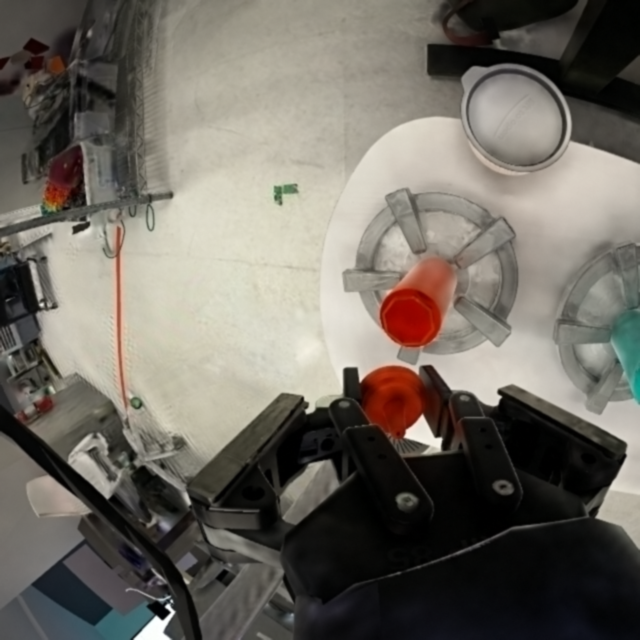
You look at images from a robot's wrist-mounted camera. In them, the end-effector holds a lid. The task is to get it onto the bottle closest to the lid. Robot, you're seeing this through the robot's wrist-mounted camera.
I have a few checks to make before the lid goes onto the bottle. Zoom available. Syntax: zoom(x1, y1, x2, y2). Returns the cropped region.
zoom(290, 250, 480, 440)
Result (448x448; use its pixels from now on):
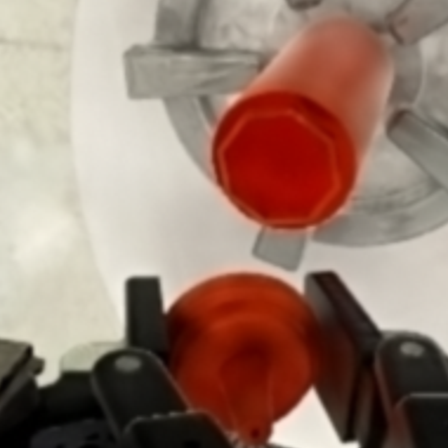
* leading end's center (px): (237, 347)
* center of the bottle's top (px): (278, 169)
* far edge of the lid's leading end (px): (206, 414)
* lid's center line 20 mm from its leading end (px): (252, 397)
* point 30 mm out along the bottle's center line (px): (242, 228)
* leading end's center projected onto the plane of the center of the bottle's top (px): (272, 276)
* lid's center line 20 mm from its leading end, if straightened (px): (206, 405)

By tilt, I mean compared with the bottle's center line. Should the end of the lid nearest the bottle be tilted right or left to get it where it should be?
right

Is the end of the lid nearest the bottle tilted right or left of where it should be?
left

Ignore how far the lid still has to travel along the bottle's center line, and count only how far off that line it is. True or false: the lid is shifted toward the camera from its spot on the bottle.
False

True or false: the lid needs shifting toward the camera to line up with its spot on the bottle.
True

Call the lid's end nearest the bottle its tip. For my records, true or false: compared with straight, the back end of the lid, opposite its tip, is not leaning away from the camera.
True

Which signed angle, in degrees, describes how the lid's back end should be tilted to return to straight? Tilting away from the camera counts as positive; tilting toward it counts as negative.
+17°
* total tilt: 26°
